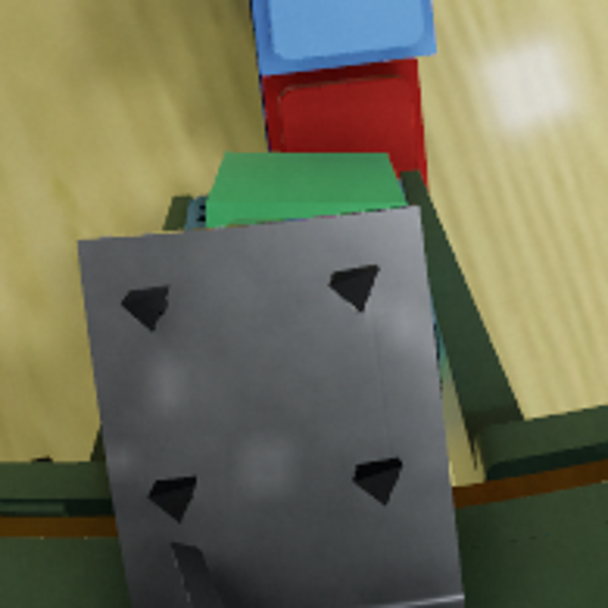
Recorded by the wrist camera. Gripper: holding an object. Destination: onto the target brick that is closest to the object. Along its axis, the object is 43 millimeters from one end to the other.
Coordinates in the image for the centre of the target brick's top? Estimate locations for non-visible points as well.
[350, 148]

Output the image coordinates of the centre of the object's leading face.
[305, 229]

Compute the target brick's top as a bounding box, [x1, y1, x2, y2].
[276, 74, 422, 220]

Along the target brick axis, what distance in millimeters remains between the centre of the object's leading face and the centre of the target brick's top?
Unclear when looking along the axis: probably 0 to 22 mm. A side view would settle it.

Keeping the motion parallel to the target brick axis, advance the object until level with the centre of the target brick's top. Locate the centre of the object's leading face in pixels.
[304, 224]

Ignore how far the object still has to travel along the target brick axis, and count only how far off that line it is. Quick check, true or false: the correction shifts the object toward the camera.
True

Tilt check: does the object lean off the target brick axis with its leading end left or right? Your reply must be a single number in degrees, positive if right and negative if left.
4

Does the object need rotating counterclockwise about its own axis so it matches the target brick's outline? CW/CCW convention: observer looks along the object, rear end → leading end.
yes

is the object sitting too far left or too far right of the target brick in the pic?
too far left

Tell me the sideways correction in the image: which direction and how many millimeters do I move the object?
Right, 14.1 mm
